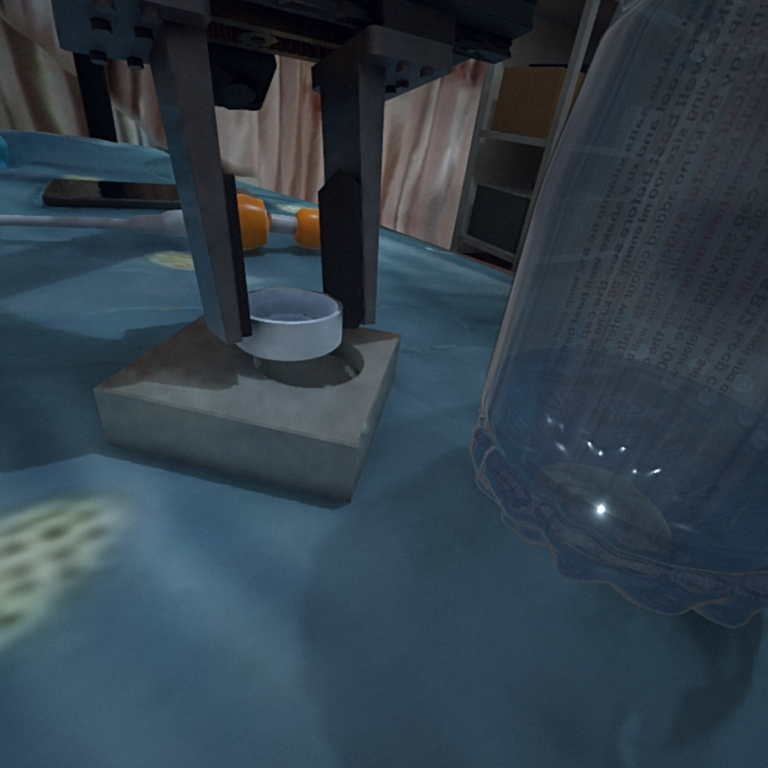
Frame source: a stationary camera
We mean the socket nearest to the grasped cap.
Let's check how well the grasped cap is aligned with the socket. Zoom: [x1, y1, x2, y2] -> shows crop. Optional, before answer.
[160, 250, 400, 490]
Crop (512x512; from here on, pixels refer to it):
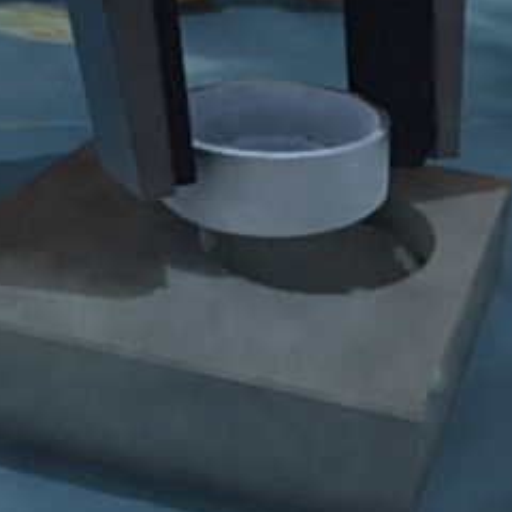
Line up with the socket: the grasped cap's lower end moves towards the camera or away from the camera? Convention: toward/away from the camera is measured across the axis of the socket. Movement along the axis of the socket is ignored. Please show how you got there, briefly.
Leading end at [274, 190], socket at [320, 231]
Gap along the axis ≈ 4.6 mm
Pushed straight in, it lands at [274, 216]
Its miss has a component of 12.9 px away from the camera
Scale that way ≈ 3.11 px/mm
Offset = 12.9 / 3.11 = 4.1 mm
=> Towards
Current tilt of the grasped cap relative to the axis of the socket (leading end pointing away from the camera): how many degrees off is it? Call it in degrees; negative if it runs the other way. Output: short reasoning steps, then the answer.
Leading end at [274, 190]
10 mm back along its center line: [274, 128]
If it were straight, that would be at [275, 129]
The difference has a component of 1.6 px away from the camera
At about 2.69 px/mm, that's 1.6 / 2.69 = 0.6 mm
Its back end leans asin(0.6 / 10) = 3° that way, so its leading end points towards the camera
=> -3
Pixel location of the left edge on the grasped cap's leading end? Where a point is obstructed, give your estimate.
[158, 187]
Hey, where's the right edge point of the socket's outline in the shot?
[435, 234]
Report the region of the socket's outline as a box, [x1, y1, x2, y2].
[199, 179, 436, 294]
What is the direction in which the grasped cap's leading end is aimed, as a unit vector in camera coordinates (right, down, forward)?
[-0.09, 0.88, 0.47]
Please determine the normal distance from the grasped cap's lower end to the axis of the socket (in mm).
8.2 mm
